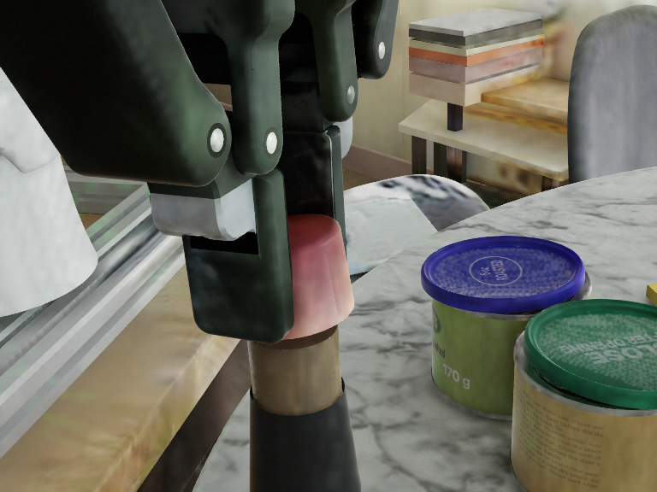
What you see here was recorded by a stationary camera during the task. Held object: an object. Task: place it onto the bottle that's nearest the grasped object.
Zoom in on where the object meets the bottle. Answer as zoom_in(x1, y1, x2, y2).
zoom_in(180, 210, 410, 440)
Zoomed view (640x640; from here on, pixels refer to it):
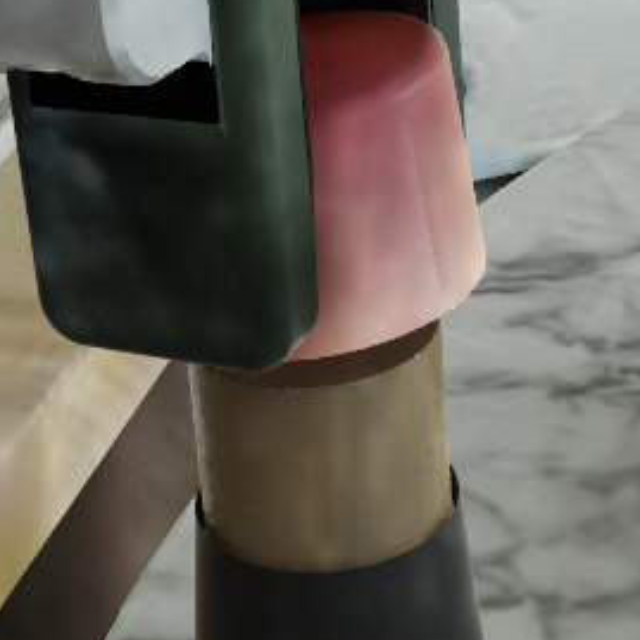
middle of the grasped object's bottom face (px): (336, 286)
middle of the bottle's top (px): (313, 321)
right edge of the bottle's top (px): (442, 311)
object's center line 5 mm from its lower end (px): (322, 231)
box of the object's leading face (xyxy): [186, 219, 486, 362]
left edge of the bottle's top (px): (183, 332)
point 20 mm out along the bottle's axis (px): (295, 101)
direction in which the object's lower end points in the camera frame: [0.20, 0.92, 0.35]
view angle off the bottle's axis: 61 deg
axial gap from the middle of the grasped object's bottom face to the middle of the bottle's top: 4.3 mm
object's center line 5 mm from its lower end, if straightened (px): (332, 232)
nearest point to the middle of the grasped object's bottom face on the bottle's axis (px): (309, 275)
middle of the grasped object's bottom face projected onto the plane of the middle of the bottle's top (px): (339, 333)

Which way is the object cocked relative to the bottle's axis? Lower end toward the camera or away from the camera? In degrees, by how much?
toward, 4 deg

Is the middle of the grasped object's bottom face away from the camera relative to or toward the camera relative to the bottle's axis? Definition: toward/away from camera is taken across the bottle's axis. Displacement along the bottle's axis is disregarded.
toward

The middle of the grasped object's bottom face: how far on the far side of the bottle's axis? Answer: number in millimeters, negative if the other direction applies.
-2.3

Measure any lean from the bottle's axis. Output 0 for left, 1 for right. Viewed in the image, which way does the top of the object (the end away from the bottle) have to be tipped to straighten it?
1
